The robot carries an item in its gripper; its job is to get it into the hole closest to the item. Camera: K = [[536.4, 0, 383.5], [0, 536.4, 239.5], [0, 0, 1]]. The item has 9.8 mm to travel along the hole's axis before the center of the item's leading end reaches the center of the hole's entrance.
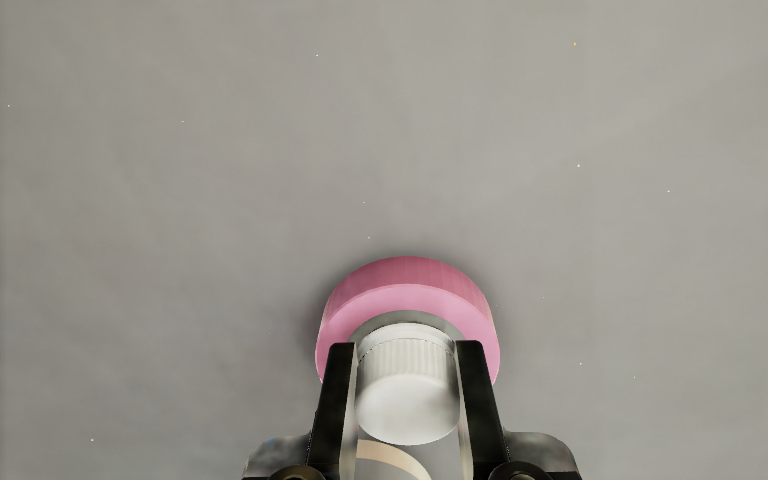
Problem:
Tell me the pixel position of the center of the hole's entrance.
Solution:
x=407, y=363
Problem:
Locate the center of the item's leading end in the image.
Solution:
x=407, y=360
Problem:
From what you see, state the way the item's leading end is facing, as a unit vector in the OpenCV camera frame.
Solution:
[0.02, -0.57, 0.82]
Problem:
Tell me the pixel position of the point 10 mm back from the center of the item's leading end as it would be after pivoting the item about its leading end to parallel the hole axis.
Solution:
x=407, y=388
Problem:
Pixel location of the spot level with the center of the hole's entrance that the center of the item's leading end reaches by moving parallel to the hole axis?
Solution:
x=406, y=337
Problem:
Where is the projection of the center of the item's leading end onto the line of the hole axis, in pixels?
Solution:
x=407, y=388
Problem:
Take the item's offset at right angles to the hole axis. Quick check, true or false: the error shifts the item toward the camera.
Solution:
True
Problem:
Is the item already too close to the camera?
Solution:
Yes
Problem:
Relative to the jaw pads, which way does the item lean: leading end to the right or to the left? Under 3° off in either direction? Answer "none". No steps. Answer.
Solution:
none
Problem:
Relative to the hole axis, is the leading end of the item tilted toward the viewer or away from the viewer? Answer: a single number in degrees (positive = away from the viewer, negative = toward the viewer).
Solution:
-8
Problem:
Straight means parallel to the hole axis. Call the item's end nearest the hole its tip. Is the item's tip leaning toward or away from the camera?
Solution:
It's leaning toward the camera.
